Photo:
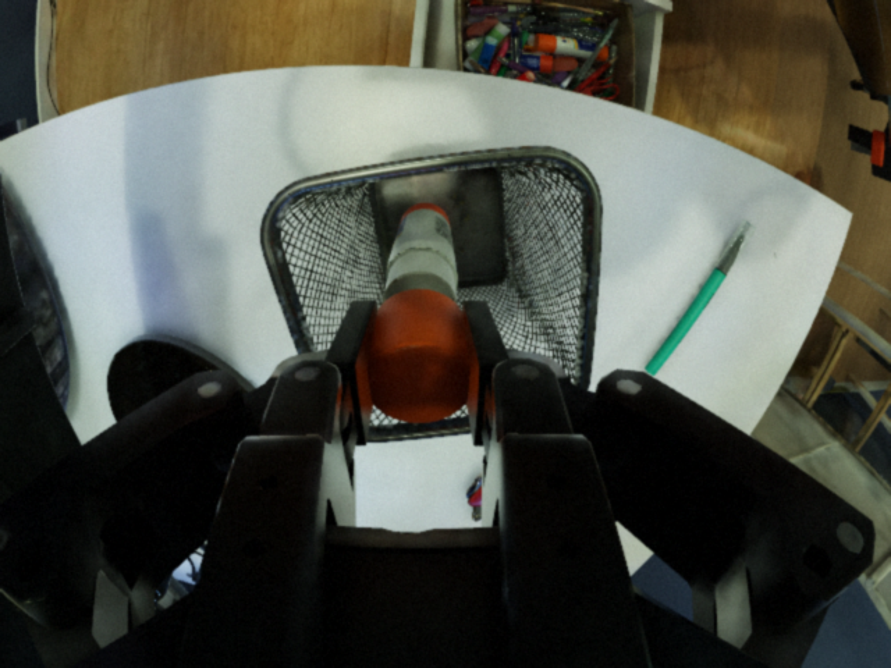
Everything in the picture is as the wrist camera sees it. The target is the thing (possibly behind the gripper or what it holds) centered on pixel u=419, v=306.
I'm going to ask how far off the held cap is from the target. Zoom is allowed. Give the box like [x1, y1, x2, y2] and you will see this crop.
[330, 230, 520, 420]
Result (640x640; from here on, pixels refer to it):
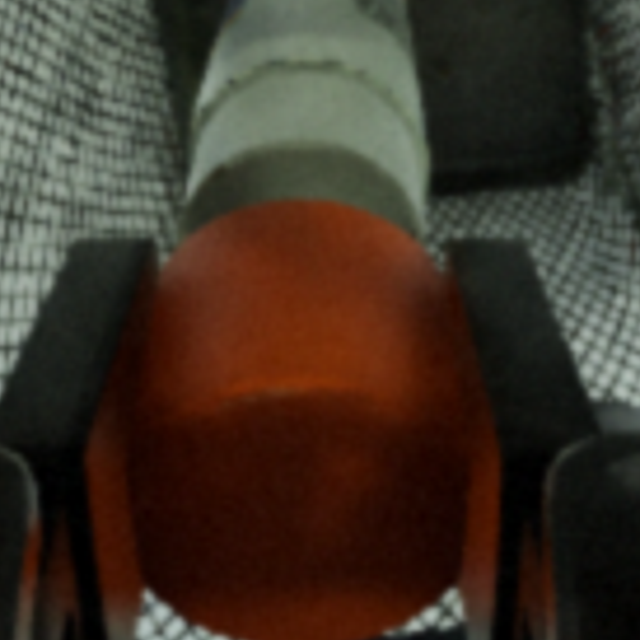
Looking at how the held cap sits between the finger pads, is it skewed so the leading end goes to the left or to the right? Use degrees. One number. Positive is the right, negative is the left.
0
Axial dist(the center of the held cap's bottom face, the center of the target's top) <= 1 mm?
No
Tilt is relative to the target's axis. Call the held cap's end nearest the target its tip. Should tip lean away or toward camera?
away
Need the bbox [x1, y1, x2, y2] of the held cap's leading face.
[145, 197, 457, 453]
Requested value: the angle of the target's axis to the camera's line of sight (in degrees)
27°
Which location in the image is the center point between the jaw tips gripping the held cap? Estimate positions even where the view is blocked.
[299, 345]
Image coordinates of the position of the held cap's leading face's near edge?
[310, 197]
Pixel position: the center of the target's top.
[299, 256]
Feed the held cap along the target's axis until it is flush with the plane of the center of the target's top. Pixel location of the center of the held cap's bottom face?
[304, 272]
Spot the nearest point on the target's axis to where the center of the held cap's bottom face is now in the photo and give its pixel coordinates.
[295, 317]
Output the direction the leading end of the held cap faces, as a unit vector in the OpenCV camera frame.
[-0.04, -0.59, 0.81]
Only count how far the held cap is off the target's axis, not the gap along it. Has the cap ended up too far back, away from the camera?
Yes
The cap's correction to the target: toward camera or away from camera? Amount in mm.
Toward camera, 1.6 mm.
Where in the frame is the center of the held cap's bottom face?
[301, 334]
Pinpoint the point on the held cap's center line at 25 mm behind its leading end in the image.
[297, 533]
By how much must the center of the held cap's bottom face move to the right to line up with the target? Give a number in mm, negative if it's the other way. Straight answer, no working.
-0.6
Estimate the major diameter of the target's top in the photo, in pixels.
252 px
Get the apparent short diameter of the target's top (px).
221 px
